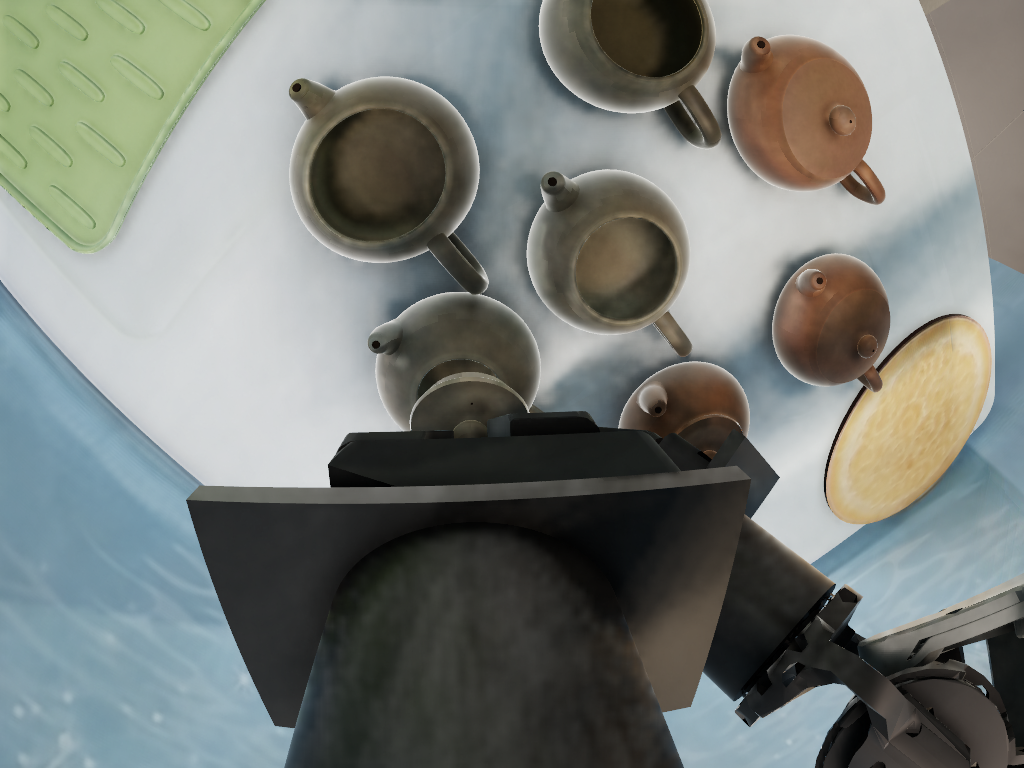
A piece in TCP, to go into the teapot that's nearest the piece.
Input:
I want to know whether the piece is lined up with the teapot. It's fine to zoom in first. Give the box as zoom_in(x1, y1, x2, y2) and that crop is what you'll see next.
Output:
zoom_in(350, 220, 610, 480)
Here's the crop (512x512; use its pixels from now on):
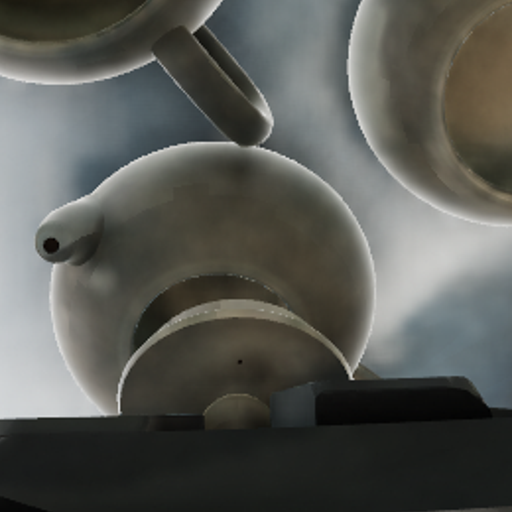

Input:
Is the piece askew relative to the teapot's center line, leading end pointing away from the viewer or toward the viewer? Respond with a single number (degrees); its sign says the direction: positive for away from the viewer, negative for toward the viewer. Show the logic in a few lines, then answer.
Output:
If it were straight, the piece would be seen about 32° from end-on
It's seen about 42° from end-on
Its back end leans 42 - 32 = 10° away from the viewer, so its leading end points toward the viewer
=> -10

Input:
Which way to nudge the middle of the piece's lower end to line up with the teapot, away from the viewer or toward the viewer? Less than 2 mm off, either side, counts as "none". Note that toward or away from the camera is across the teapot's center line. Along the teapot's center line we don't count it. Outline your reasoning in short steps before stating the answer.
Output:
Leading end at (235, 370), teapot at (217, 352)
Gap along the axis ≈ 33.6 mm
Pushed straight in, it lands at (228, 290)
Its miss has a component of 60.7 px toward the viewer
Scale that way ≈ 3.84 px/mm
Offset = 60.7 / 3.84 = 15.8 mm
=> Away

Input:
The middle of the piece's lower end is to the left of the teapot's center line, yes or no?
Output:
No

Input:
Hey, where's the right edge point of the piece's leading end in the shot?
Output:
(327, 365)

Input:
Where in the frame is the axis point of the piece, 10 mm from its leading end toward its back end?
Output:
(236, 406)

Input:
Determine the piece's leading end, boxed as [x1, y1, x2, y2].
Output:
[142, 296, 327, 435]

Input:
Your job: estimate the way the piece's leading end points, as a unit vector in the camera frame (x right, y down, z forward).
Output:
[-0.09, -0.63, 0.77]
